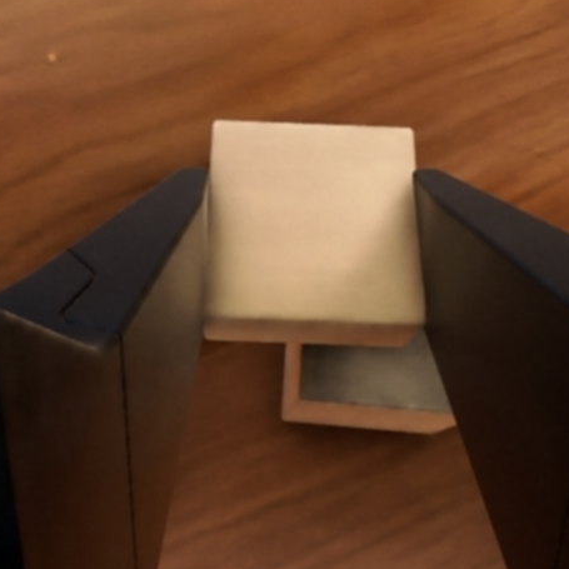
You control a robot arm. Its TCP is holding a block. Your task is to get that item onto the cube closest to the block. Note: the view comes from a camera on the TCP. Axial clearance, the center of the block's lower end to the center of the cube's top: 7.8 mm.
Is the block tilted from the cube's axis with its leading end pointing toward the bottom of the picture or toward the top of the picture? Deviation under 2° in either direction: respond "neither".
neither
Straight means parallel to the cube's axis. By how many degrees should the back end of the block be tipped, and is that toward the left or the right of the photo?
3°, toward the right.
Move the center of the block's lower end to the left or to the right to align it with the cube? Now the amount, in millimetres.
15 mm right
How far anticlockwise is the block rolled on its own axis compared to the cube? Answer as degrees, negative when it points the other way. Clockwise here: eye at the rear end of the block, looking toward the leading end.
3
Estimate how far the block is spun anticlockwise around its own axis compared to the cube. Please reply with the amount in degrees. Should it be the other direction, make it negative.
3
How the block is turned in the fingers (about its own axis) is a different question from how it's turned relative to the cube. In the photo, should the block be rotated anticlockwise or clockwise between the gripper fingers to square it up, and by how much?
It should be rotated 2° anticlockwise between the fingers.
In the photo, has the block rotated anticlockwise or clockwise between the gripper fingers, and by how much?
It has rotated 2° clockwise between the fingers.
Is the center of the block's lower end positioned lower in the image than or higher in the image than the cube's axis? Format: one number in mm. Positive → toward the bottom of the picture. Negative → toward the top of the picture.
-8
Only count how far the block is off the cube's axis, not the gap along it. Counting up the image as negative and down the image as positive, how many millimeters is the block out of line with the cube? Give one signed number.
-8 mm
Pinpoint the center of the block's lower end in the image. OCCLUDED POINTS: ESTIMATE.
(304, 250)
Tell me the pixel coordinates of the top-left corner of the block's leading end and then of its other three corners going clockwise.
(214, 161), (394, 168), (403, 348), (204, 340)
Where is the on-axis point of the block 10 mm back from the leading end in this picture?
(309, 229)
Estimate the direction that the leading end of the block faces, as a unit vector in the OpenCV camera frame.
[-0.01, 0.45, 0.89]
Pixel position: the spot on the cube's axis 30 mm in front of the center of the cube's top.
(450, 258)
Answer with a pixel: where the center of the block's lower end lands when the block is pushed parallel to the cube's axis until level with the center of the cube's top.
(297, 264)
